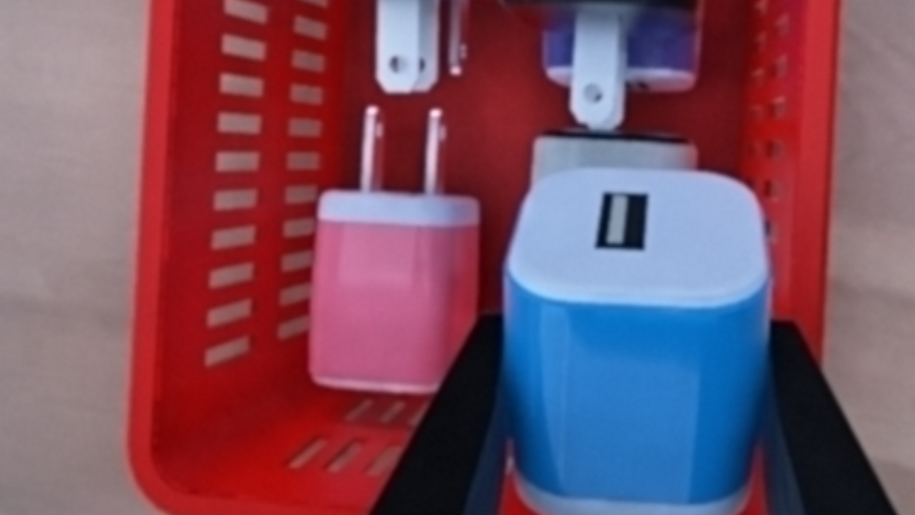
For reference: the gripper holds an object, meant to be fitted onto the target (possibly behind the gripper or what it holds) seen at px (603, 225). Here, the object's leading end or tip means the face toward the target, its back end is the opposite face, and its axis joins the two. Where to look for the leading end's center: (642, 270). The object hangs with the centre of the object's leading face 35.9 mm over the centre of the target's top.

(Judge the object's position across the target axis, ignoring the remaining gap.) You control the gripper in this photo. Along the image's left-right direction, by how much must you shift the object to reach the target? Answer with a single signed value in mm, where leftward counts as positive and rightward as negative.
+10.2 mm

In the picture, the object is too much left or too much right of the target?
Too much right

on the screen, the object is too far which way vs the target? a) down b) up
a

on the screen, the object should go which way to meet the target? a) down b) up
b

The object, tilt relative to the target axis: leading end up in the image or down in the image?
Up

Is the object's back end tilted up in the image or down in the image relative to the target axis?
Down

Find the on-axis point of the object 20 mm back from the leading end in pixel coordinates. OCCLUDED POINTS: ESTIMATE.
(635, 364)

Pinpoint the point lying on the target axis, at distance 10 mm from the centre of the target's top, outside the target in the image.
(595, 229)

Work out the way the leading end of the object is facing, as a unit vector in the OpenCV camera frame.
[0.08, -0.47, 0.88]

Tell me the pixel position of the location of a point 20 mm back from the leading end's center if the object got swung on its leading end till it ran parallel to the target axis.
(625, 286)

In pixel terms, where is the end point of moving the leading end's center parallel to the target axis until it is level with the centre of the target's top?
(662, 251)
